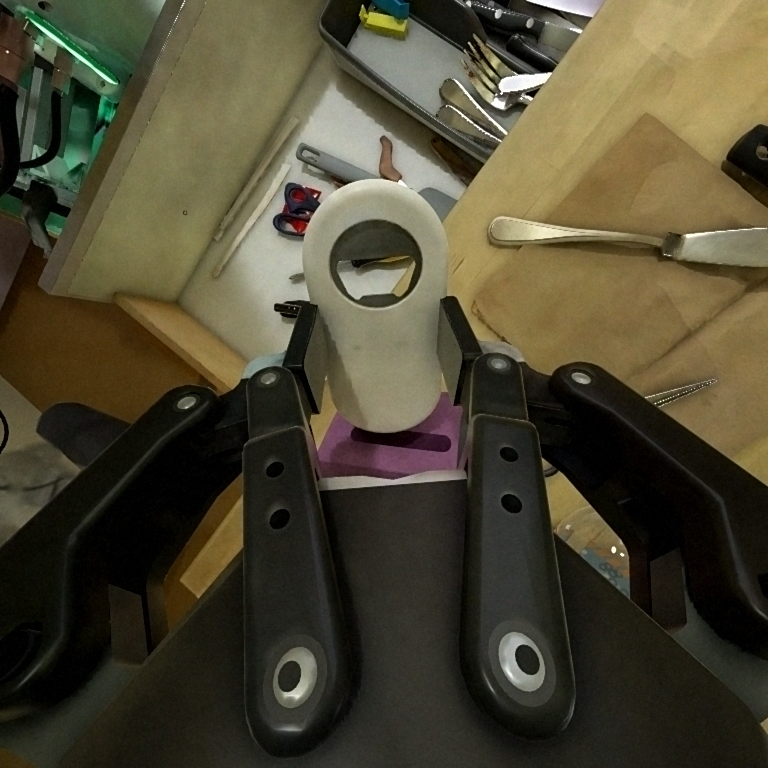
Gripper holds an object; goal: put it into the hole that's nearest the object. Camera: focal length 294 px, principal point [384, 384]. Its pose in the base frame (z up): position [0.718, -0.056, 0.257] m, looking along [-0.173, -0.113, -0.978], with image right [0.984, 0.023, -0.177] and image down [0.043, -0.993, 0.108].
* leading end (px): [388, 430]
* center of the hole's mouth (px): [399, 438]
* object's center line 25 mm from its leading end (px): [385, 391]
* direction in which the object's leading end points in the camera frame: [0.07, 0.80, 0.59]
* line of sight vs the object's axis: 45 deg
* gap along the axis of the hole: 6.7 mm
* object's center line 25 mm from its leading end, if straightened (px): [385, 392]
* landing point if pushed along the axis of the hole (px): [389, 438]

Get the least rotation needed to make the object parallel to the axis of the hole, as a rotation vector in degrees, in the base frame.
[2, 0, 0]

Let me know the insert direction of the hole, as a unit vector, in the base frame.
[0.00, -0.84, -0.54]

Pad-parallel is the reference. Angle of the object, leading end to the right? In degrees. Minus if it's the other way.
1

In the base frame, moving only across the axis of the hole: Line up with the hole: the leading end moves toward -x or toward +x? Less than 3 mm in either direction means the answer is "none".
+x

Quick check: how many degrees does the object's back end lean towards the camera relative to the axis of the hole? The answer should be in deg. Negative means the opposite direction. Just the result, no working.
-2

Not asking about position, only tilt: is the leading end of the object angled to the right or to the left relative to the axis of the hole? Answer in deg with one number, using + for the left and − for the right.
1

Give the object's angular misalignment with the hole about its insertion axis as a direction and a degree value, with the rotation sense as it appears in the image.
anticlockwise 14 deg

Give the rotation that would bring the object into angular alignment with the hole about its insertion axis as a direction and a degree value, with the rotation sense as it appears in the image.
clockwise 14 deg
